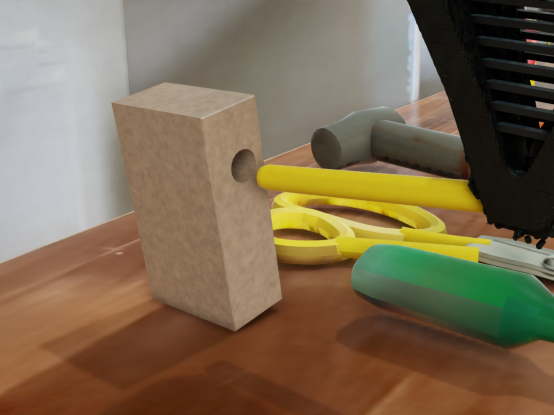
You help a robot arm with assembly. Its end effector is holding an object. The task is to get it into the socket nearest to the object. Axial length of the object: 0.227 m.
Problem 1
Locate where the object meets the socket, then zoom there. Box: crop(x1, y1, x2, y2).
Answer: crop(180, 110, 320, 250)
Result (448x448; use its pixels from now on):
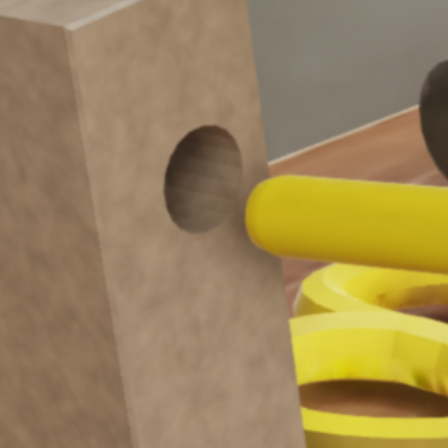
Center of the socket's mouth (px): (203, 179)
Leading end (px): (262, 213)
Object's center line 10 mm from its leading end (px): (341, 221)
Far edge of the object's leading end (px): (286, 218)
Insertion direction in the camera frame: [-0.75, -0.19, 0.63]
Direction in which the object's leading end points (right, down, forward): [-0.76, -0.10, 0.65]
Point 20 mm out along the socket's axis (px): (358, 213)
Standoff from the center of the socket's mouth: 8 mm
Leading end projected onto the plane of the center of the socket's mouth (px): (202, 200)
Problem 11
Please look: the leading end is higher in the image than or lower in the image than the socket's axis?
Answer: Lower
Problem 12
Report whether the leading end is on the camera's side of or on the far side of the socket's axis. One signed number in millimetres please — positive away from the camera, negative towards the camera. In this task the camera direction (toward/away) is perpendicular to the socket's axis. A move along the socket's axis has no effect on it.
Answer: 0
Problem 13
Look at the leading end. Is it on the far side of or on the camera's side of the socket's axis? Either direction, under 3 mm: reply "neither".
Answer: neither
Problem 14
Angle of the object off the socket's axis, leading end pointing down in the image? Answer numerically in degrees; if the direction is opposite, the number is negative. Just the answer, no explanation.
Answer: 5.3
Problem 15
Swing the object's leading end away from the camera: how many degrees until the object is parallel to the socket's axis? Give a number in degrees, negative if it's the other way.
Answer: -1.0
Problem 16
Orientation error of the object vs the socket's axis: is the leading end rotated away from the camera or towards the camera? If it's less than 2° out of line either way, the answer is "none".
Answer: none
